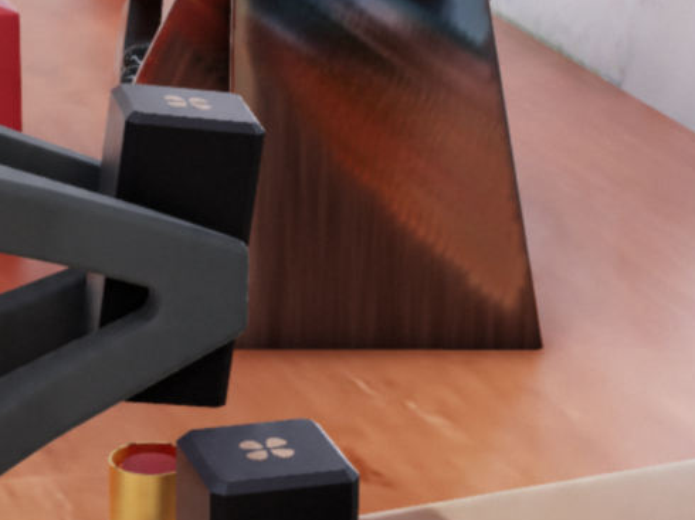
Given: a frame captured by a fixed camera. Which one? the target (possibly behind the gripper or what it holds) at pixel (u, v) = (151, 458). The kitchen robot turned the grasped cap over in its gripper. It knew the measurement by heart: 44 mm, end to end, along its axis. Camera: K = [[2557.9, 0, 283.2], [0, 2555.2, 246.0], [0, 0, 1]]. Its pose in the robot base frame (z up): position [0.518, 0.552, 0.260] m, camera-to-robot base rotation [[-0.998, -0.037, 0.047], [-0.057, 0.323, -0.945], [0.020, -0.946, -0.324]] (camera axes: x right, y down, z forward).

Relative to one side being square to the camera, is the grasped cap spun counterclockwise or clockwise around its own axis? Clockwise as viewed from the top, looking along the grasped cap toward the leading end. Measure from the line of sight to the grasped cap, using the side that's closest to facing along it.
Counterclockwise
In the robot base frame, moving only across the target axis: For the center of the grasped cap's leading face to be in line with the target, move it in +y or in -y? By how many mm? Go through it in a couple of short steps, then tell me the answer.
Move right ≈ 0.2 mm, along [-0.99, -0.10, 0.00]
Move away from the camera ≈ -2.4 mm, along [0.10, -0.99, 0.00]
y: 0.2 × -0.1 + -2.4 × -0.99 = 2.4 mm
Answer: 2.4 mm +y
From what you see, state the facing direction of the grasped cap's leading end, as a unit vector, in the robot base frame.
[0.12, 0.05, -0.99]
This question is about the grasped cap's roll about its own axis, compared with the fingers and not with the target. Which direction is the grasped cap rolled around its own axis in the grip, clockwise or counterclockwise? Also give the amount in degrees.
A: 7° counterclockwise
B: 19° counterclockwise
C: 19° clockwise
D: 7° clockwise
D
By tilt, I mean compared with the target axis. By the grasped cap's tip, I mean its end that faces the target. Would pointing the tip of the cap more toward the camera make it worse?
Yes
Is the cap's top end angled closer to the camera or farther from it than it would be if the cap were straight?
It's angled farther from the camera.
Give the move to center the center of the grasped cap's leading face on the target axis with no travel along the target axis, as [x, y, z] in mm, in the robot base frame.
[-0.4, 2.3, 0.0]
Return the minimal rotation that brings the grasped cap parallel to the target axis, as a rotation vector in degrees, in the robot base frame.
[-3, 7, 0]
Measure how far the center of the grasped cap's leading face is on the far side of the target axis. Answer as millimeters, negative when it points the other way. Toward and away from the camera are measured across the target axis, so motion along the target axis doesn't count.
+2.4
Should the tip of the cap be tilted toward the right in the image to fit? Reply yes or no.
yes
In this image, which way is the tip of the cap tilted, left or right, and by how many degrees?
Left, 7 degrees
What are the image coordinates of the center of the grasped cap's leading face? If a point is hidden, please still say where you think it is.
[150, 379]
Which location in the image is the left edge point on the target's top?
[108, 458]
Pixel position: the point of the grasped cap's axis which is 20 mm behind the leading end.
[167, 255]
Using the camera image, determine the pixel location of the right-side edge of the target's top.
[194, 458]
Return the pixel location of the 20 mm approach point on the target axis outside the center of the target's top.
[151, 336]
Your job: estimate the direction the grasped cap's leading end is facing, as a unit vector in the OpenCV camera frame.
[-0.14, 0.95, 0.28]
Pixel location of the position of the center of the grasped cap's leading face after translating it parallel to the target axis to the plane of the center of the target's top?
[150, 452]
